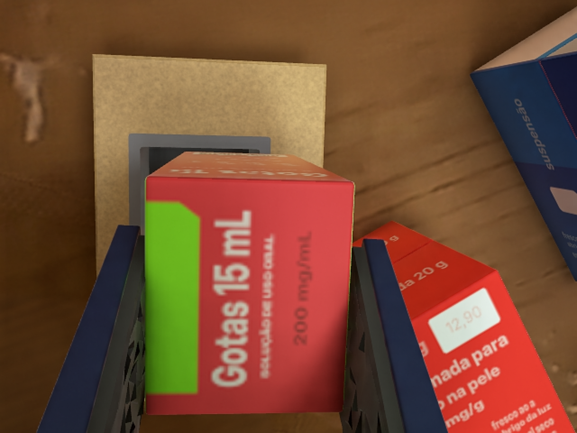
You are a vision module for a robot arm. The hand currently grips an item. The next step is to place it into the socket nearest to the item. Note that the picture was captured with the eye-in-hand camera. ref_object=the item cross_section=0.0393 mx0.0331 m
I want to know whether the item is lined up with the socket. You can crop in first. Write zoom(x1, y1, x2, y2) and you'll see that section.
zoom(20, 10, 360, 350)
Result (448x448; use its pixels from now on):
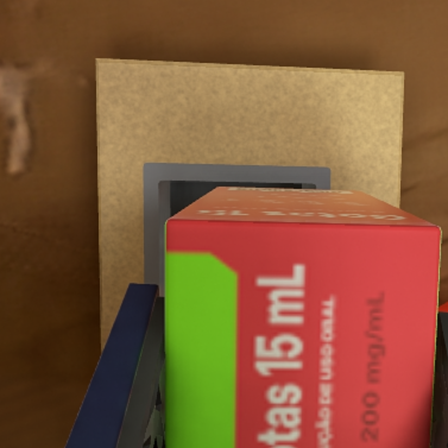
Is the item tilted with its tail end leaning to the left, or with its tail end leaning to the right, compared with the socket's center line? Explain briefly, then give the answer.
Leading end at [288, 274]
50 mm back along its center line: [293, 319]
If it were straight, that would be at [309, 318]
The difference has a component of 15.8 px to the left
At about 5.93 px/mm, that's 15.8 / 5.93 = 2.7 mm
Its tail end leans asin(2.7 / 50) = 3° that way, so its leading end points to the right
Final answer: Left
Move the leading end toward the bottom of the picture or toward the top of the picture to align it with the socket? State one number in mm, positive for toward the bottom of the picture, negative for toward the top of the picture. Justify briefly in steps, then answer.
Leading end at [288, 274], socket at [237, 272]
Gap along the axis ≈ 13.1 mm
Pushed straight in, it lands at [284, 266]
Its miss has a component of 4.5 px toward the top of the picture
Scale that way ≈ 4.05 px/mm
Offset = 4.5 / 4.05 = 1.1 mm
Final answer: 1.1
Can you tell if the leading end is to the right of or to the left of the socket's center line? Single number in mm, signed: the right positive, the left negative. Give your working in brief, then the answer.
Leading end at [288, 274], socket at [237, 272]
Gap along the axis ≈ 13.1 mm
Pushed straight in, it lands at [284, 266]
Its miss has a component of 46.4 px to the right
Scale that way ≈ 4.11 px/mm
Offset = 46.4 / 4.11 = 11.3 mm
Final answer: 11.3
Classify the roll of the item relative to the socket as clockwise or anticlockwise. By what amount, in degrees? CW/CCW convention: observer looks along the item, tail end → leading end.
0°
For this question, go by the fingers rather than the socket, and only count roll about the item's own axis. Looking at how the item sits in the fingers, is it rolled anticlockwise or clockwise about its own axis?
Anticlockwise
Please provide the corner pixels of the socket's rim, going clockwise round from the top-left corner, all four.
[158, 180], [316, 183], [312, 358], [159, 360]
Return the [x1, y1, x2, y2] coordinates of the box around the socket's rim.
[158, 180, 316, 360]
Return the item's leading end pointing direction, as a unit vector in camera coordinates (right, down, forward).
[-0.10, -0.15, 0.98]
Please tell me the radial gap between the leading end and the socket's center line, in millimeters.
11.3
